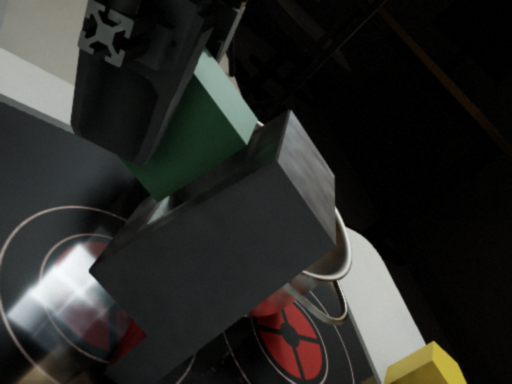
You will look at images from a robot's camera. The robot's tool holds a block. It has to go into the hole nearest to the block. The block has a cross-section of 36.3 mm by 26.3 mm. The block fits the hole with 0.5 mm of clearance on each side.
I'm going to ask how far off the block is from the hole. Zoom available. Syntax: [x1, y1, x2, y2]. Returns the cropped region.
[80, 70, 320, 310]
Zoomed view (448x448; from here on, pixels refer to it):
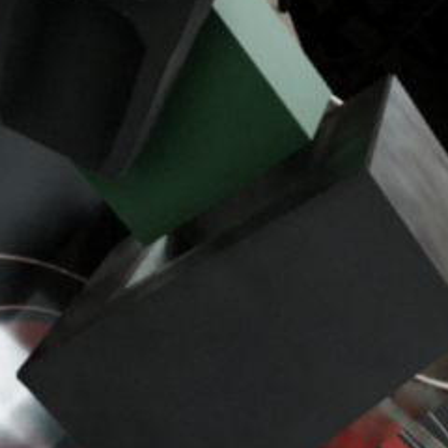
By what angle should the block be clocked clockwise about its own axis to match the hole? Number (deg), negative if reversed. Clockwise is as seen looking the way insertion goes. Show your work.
Across its leading end, its midline runs from (167, 217) to (323, 115)
Matched to the hole, that would run from (167, 216) to (323, 115)
So it's rolled about 1° counterclockwise
Final answer: +1
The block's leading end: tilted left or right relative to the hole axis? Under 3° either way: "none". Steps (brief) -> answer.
Leading end at (242, 168)
10 mm back along its center line: (207, 123)
If it were straight, that would be at (208, 123)
The difference has a component of 0.9 px left
At about 5.69 px/mm, that's 0.9 / 5.69 = 0.2 mm
Its tail end leans asin(0.2 / 10) = 1° that way, so its leading end points right
Final answer: none
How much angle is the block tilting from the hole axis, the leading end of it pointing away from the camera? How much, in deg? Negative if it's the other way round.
0
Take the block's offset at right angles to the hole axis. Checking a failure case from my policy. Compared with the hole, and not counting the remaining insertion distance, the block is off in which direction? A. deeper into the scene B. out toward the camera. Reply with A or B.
A
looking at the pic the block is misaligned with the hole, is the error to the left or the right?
to the right
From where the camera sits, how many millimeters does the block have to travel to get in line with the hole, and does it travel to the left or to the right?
6.2 mm, to the left
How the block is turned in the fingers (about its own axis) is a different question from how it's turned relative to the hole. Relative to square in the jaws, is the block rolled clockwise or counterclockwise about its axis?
counterclockwise
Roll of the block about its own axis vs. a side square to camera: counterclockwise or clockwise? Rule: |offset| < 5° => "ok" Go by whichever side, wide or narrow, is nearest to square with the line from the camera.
clockwise
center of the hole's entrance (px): (226, 205)
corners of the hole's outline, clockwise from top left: (171, 220), (323, 126), (298, 186), (122, 290)
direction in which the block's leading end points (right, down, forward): [0.58, 0.76, 0.29]
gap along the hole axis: 3.2 mm
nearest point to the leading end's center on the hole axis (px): (215, 191)
